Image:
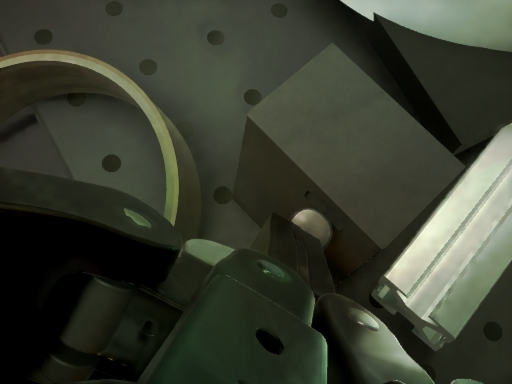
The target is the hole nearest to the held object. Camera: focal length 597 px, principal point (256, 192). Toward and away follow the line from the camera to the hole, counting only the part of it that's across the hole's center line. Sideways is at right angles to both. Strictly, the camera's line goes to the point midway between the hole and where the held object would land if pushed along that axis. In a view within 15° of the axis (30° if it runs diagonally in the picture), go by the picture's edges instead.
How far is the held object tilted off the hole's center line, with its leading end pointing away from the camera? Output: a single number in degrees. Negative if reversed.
0

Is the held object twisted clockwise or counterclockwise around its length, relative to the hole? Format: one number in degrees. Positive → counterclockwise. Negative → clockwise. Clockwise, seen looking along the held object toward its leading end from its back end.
-8

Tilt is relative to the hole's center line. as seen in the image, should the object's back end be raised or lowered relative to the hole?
it should be raised.
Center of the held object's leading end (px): (321, 214)
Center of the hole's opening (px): (324, 211)
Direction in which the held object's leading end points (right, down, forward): [0.59, -0.75, 0.30]
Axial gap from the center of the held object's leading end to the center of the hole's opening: 1.7 mm
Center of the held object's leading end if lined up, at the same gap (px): (319, 216)
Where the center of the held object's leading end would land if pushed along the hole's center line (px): (326, 209)
